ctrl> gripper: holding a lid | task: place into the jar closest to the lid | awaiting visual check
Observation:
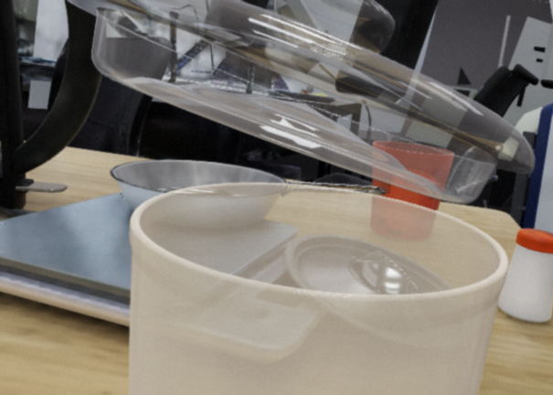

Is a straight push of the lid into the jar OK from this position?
Not yet. Tilt the lid's upper end 13° left and 5° closer to the camera, pivoting on its leading end. Move the lid 9.4 mm right and 16.1 mm farther from the camera. Then guide it straight in.

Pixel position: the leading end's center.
[292, 141]

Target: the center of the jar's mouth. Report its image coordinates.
[325, 222]

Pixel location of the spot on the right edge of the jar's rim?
[492, 240]

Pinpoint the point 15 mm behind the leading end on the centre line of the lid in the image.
[316, 71]

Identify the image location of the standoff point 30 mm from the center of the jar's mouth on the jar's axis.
[340, 99]

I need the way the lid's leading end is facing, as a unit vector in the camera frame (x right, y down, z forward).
[-0.34, 0.93, 0.10]

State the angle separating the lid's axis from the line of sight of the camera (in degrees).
88

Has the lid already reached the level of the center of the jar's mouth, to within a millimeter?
No

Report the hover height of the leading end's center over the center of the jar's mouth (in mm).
20.9

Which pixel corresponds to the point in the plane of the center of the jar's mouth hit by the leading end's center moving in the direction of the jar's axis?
[281, 237]

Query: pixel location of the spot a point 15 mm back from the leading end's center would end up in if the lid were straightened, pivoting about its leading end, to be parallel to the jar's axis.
[299, 66]
